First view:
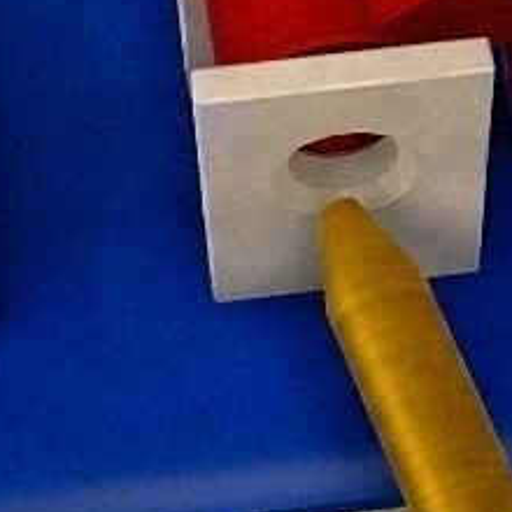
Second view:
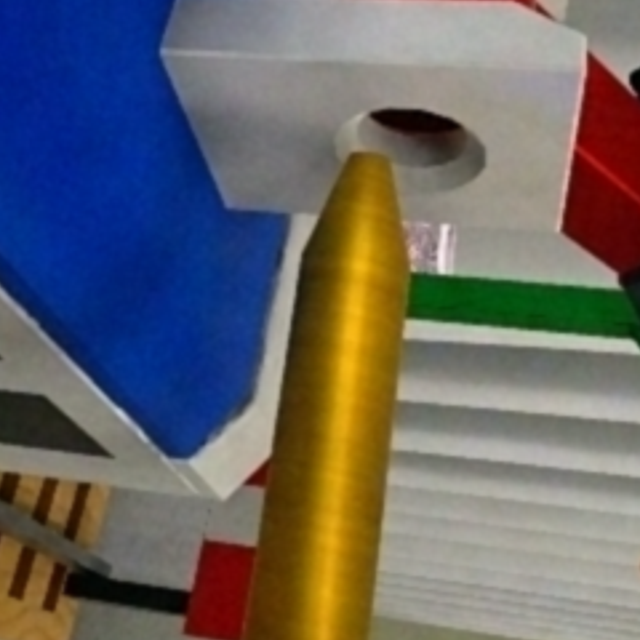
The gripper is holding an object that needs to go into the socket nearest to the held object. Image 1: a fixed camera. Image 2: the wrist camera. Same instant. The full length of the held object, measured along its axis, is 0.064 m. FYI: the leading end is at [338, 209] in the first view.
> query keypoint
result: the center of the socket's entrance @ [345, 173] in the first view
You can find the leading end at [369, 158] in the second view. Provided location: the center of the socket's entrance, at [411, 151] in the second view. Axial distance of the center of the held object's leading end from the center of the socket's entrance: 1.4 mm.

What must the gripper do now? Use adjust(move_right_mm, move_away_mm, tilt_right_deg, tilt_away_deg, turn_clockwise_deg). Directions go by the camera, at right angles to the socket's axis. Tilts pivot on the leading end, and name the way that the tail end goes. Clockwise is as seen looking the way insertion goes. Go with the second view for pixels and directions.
adjust(3.0, 0.3, -2, -13, 0)
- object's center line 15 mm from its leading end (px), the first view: [409, 371]
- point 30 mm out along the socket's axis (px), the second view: [345, 572]
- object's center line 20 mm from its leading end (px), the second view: [333, 432]
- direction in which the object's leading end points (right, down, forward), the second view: [0.14, -0.93, 0.33]
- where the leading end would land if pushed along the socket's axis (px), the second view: [372, 143]
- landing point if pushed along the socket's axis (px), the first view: [336, 193]
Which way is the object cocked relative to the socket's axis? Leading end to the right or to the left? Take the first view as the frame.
left
